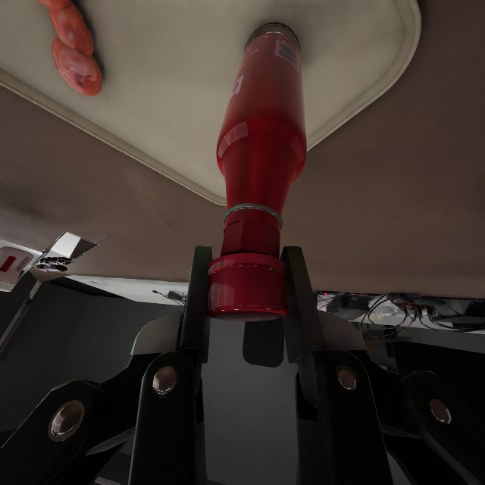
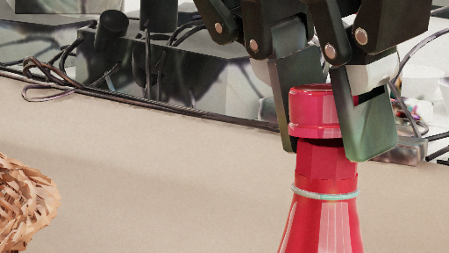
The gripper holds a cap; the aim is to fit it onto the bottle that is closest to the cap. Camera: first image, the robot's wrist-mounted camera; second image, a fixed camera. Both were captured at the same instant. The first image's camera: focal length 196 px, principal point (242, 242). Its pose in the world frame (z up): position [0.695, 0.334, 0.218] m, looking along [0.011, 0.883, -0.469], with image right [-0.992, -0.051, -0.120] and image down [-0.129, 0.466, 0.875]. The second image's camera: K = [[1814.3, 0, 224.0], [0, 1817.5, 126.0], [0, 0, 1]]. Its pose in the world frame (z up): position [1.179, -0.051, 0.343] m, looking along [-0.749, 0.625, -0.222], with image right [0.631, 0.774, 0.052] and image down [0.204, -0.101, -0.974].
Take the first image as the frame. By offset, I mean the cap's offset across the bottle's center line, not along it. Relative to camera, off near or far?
Near

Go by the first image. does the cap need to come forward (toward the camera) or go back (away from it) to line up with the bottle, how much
back, 1.5 mm

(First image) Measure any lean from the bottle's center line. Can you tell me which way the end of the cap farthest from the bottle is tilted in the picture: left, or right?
Right

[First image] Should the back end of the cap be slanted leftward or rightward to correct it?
It should be slanted leftward.
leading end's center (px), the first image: (246, 269)
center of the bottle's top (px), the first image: (248, 262)
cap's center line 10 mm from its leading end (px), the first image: (246, 295)
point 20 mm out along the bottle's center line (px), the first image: (242, 315)
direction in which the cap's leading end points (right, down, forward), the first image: [0.00, -0.88, 0.47]
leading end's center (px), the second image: (327, 132)
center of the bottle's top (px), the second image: (328, 140)
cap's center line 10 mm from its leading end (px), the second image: (326, 106)
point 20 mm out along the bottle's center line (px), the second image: (331, 88)
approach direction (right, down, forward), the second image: [-0.05, 0.97, 0.22]
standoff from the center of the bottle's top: 0.0033 m
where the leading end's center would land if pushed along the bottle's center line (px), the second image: (326, 141)
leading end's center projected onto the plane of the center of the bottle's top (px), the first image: (247, 261)
